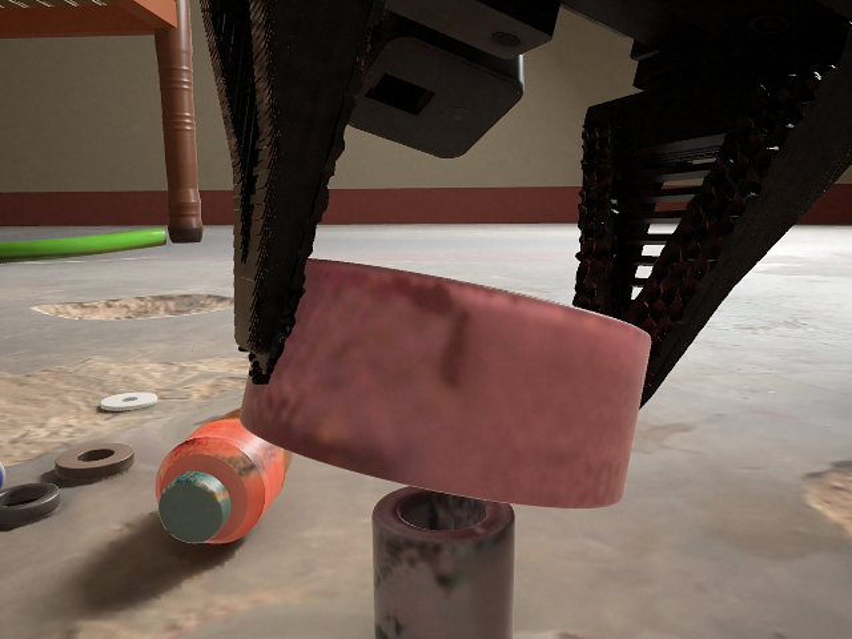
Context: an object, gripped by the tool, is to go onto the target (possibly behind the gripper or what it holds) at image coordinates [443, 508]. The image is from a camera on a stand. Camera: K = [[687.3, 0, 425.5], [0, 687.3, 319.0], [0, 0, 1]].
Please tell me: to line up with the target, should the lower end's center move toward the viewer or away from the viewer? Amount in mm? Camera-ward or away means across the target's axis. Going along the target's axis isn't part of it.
4 mm away
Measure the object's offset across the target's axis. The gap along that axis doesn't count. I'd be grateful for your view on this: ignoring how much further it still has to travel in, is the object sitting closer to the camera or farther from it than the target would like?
closer
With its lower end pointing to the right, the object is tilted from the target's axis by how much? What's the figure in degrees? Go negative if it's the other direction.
-12
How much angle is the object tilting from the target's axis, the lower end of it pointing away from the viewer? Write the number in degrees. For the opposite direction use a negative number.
-12
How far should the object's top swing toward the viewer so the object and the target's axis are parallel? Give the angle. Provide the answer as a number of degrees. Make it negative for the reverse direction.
12
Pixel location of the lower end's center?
(428, 453)
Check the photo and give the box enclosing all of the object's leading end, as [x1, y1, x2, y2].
[238, 413, 621, 511]
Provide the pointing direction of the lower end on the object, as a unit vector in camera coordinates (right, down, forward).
[-0.20, 0.98, -0.05]
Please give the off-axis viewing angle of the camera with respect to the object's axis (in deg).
82
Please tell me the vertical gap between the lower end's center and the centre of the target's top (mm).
13
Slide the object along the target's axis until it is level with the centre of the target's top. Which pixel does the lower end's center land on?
(429, 517)
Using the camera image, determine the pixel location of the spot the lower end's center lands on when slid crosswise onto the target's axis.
(442, 446)
